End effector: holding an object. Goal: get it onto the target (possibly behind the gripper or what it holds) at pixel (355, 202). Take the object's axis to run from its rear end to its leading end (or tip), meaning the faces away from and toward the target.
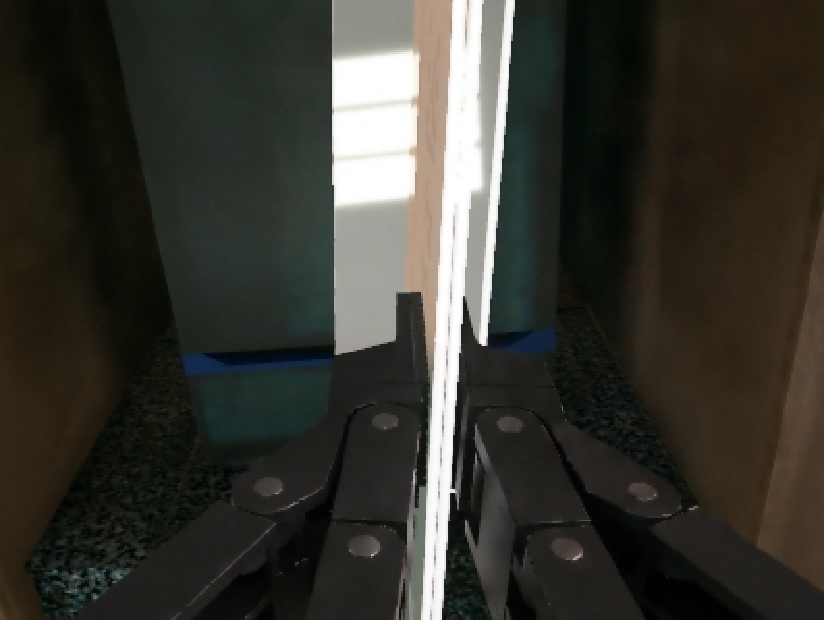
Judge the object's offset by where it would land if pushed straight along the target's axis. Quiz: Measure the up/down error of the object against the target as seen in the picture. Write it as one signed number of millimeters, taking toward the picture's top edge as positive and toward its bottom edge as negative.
+31 mm

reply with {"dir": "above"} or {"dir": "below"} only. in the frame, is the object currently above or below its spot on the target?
{"dir": "above"}

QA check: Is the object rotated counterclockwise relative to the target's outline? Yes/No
No

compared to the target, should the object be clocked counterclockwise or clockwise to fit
counterclockwise

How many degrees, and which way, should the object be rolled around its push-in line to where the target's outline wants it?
5° counterclockwise.

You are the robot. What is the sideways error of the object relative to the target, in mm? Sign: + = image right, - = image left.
+20 mm

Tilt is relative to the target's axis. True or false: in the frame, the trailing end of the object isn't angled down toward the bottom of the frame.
True

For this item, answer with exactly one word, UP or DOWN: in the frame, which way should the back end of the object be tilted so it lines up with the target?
DOWN

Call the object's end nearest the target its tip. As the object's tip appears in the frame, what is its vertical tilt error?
Tip tilted down
